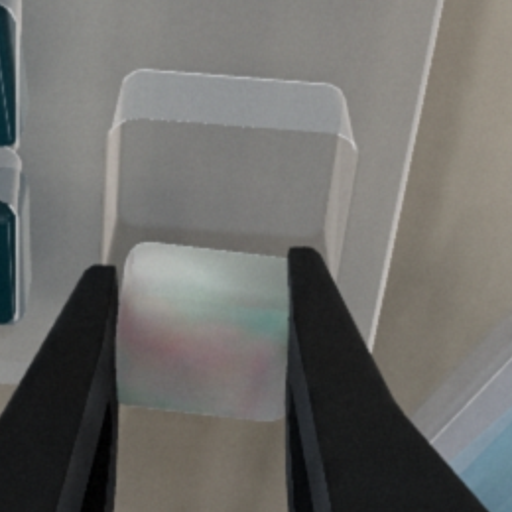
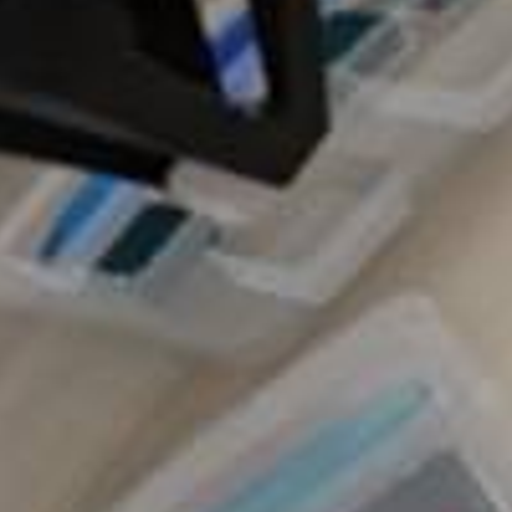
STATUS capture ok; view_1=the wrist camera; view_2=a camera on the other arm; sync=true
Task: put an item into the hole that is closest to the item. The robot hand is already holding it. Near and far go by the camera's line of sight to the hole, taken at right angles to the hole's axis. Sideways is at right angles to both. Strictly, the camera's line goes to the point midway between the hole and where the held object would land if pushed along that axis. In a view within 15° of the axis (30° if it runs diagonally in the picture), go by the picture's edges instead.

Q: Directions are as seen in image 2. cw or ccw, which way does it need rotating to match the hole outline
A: ccw
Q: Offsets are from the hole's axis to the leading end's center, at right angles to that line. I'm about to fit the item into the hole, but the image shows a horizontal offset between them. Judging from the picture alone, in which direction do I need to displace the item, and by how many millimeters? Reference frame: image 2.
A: Right, 4.0 mm.
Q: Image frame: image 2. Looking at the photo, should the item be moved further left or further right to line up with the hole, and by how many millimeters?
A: Further right, 4.0 mm
